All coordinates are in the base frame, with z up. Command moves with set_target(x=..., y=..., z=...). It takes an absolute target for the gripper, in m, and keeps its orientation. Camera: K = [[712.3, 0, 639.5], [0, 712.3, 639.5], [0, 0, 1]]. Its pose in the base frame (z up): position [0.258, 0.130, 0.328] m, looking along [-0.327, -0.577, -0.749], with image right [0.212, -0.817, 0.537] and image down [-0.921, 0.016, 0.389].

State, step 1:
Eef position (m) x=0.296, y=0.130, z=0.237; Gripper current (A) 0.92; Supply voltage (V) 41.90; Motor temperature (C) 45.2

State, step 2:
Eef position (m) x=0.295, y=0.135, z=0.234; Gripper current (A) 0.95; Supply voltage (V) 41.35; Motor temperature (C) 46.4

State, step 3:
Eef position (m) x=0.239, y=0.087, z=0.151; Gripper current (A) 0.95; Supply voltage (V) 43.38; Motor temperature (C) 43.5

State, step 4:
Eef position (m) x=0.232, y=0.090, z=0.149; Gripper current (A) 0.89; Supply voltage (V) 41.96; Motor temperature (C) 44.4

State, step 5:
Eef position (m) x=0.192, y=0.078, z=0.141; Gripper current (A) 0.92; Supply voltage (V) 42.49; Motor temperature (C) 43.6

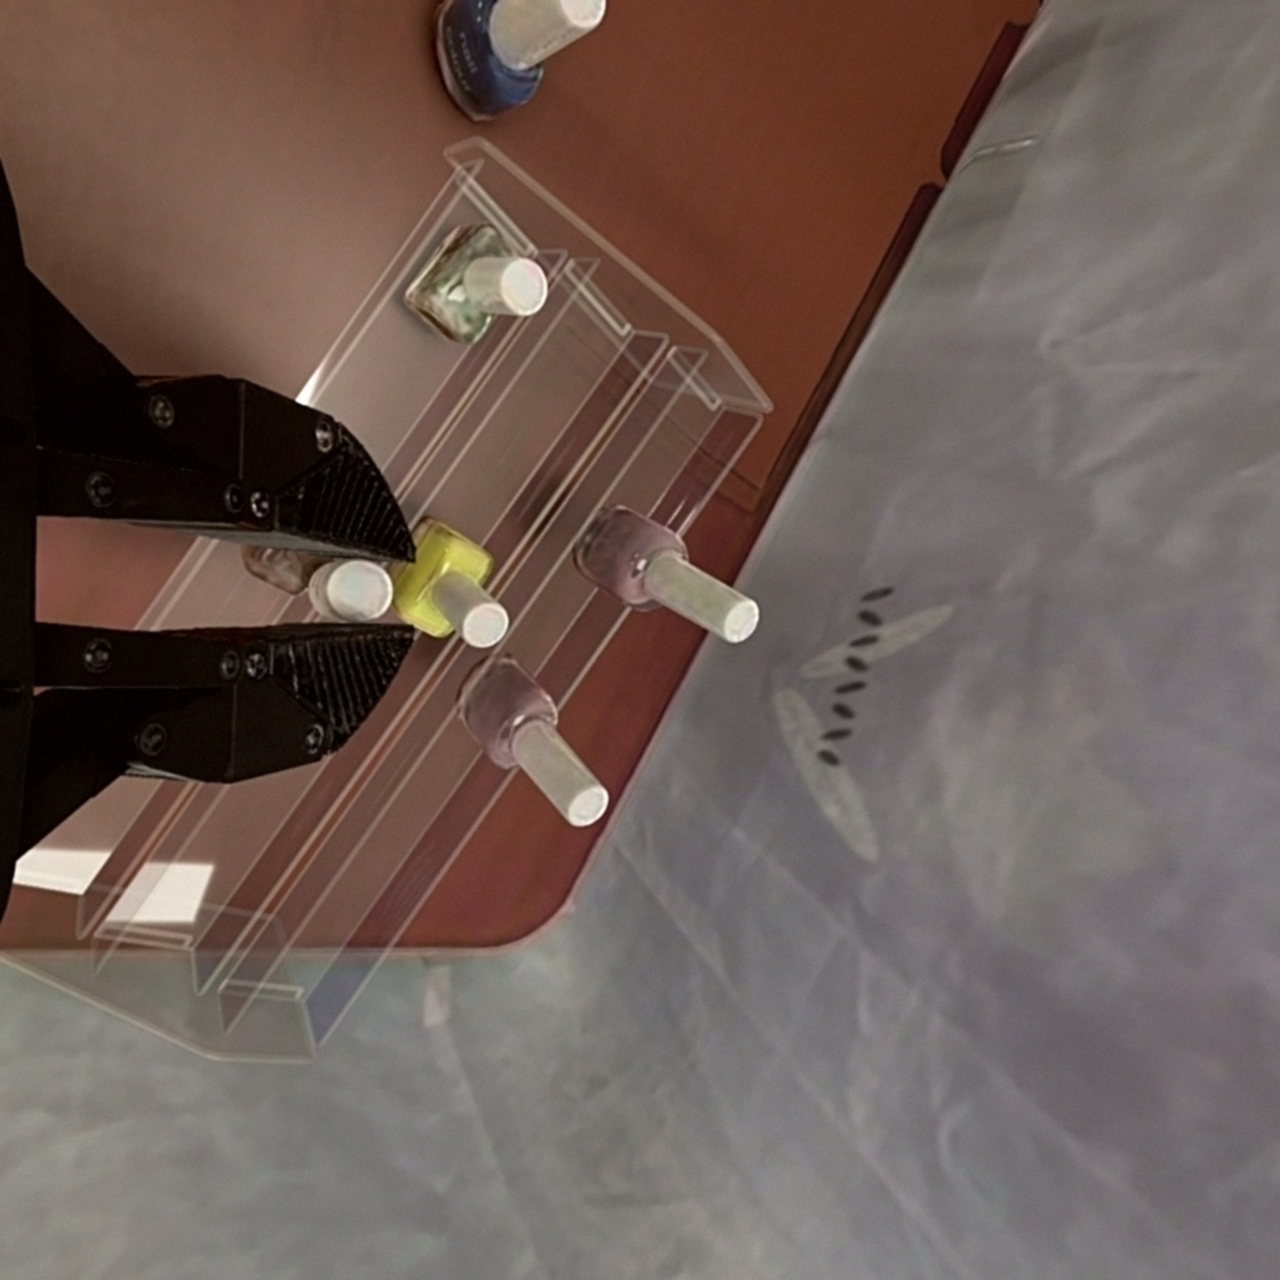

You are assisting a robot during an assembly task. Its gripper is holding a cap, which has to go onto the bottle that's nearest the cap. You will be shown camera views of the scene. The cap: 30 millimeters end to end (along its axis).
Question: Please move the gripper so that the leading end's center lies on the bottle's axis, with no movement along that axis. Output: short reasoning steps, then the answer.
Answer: Now at x=0.192, y=0.078, z=0.141
Move by x=-0.003, y=0.000, z=0.000
x: 0.192 - 0.003 = 0.189
y: 0.078 + 0.000 = 0.078
z: 0.141 + 0.000 = 0.141
Answer: set_target(x=0.189, y=0.078, z=0.141)
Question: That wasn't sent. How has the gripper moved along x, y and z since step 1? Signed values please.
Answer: x=-0.104, y=-0.052, z=-0.096
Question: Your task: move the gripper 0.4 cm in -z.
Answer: set_target(x=0.192, y=0.078, z=0.137)
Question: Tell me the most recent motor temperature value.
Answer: 43.6 C
